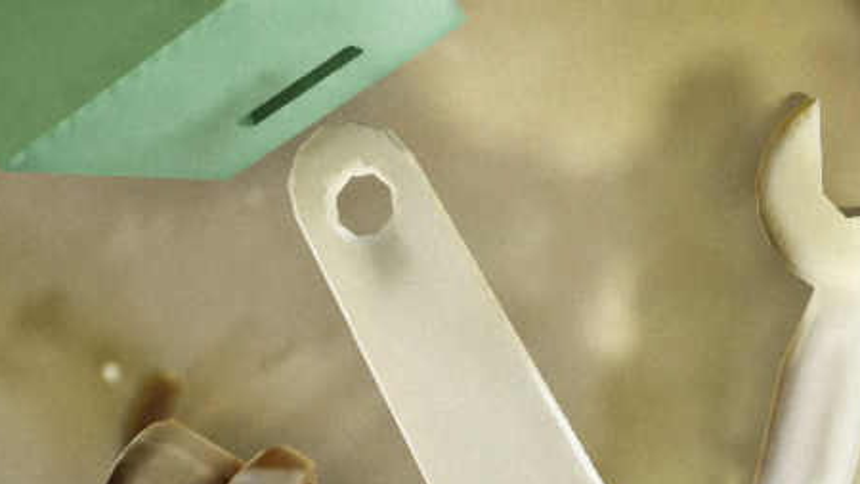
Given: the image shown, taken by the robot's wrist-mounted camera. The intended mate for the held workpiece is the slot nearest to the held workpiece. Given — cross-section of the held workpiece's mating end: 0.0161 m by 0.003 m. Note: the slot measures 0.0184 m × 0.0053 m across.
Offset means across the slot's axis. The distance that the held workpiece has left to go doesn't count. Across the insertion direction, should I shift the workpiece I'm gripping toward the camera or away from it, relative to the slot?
I should shift it away from the camera.

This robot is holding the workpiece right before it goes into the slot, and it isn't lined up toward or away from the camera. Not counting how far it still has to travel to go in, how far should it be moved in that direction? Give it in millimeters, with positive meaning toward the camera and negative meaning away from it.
-12 mm
